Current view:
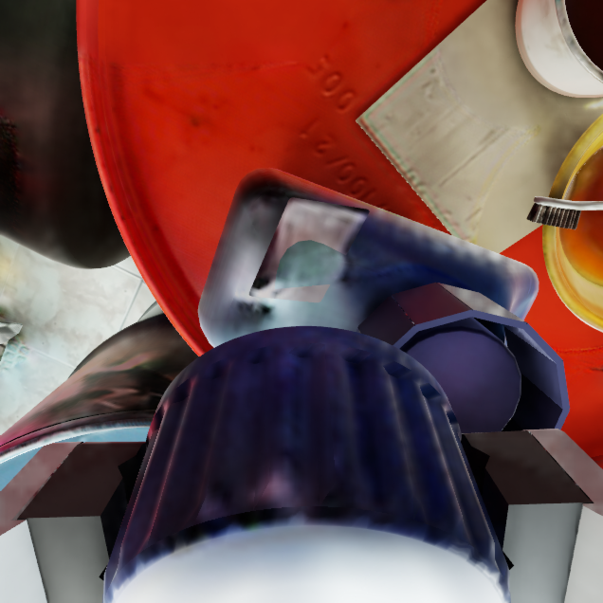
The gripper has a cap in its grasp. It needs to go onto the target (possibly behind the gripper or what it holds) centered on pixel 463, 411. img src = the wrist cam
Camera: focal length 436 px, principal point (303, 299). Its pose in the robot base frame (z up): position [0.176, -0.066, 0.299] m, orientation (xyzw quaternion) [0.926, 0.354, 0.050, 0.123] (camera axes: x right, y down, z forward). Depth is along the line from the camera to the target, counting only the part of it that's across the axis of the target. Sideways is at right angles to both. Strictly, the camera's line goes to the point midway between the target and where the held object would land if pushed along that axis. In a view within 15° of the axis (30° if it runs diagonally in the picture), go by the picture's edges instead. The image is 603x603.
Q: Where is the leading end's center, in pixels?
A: (304, 451)
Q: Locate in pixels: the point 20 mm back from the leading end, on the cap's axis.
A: (306, 580)
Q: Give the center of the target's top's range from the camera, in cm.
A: 9.6 cm
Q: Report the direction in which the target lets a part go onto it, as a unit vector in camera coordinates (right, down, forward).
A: [-0.01, -0.26, 0.96]
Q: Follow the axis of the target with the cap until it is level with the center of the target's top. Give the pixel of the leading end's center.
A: (303, 401)
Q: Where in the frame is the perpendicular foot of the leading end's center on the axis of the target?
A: (499, 462)
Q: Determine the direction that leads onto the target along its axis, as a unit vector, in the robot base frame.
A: [0.00, 0.00, -1.00]
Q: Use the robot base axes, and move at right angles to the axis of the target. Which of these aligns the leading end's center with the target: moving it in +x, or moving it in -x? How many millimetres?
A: +x, 25 mm
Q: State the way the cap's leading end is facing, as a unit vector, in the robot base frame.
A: [-0.17, 0.18, -0.97]
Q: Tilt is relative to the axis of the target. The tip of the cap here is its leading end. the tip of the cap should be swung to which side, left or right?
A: left
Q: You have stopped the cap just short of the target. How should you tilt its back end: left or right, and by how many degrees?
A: Right, 5°
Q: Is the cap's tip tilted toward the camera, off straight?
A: Yes.
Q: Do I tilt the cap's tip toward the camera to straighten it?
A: No.
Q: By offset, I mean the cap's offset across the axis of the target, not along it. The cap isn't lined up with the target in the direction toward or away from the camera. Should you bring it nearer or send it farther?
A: Farther
